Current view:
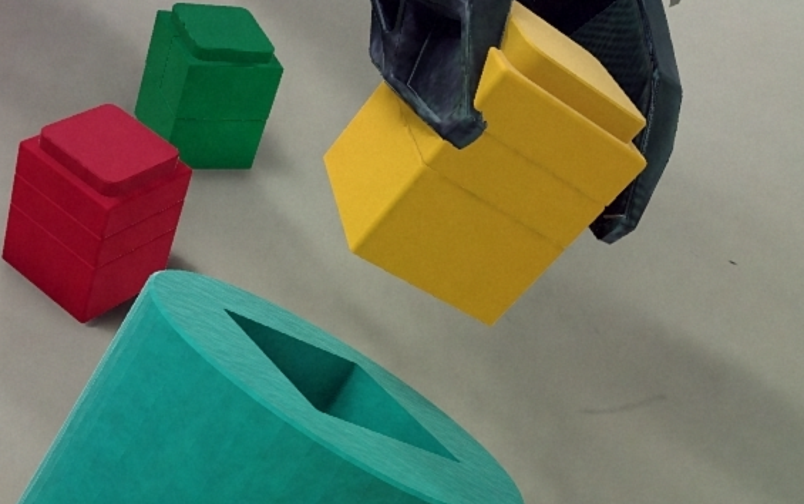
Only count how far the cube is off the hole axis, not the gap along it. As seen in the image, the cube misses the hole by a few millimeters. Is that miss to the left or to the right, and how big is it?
To the left, 3.9 mm
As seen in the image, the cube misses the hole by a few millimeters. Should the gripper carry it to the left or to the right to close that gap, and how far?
To the right, 3.9 mm
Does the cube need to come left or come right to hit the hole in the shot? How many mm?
Right, 3.9 mm
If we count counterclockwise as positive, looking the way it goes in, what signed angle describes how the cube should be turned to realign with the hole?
13°
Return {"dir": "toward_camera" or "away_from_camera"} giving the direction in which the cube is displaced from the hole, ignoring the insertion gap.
{"dir": "away_from_camera"}
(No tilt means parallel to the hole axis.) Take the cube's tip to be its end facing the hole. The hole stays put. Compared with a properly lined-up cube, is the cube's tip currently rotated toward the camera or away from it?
The tip is rotated 16° away from the camera.
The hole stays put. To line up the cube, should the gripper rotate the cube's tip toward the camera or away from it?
Rotate the tip 16° toward the camera.
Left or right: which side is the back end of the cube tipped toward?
Right
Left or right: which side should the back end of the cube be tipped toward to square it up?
Left
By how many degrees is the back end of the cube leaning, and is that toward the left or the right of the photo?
8°, toward the right.
